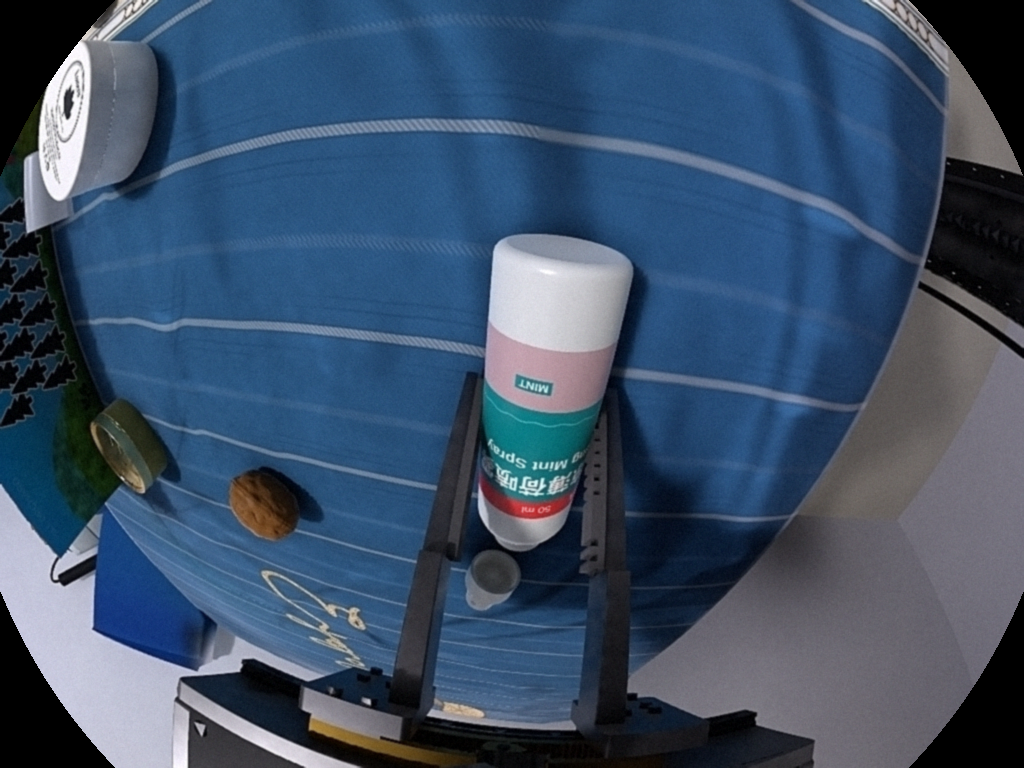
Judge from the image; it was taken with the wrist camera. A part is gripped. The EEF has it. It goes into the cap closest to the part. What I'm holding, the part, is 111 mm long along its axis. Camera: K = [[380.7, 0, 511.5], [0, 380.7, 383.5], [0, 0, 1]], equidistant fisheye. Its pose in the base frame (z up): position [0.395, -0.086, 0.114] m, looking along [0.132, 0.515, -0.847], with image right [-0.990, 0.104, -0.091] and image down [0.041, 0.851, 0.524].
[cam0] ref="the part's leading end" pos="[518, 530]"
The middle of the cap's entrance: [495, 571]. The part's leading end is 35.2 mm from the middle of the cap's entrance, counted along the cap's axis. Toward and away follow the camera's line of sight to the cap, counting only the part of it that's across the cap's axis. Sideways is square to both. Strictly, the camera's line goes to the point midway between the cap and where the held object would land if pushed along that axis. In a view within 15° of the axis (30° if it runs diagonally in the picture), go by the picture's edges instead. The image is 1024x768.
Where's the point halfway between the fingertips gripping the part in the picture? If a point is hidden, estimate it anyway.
[540, 393]
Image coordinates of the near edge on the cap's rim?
[485, 588]
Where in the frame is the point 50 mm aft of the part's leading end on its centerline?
[534, 441]
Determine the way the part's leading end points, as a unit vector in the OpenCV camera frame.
[-0.09, 0.83, 0.55]
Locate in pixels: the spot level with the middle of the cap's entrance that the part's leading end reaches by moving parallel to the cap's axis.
[496, 568]
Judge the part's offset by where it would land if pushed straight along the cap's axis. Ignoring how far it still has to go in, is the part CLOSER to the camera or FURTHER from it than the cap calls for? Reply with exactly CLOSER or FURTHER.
FURTHER
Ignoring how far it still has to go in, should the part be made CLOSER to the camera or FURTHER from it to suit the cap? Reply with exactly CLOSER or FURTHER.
CLOSER
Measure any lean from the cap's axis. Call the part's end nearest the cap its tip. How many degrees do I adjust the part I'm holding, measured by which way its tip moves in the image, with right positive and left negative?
-11°
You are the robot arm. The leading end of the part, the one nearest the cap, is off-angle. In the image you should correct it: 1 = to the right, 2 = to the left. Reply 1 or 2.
2
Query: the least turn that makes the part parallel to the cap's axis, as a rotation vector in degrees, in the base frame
[1, 0, -12]
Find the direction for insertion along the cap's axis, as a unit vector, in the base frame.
[0.39, 0.92, -0.01]
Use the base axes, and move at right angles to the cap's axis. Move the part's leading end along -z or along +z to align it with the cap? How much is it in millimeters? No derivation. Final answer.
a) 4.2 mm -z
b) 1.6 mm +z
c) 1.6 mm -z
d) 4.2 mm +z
b
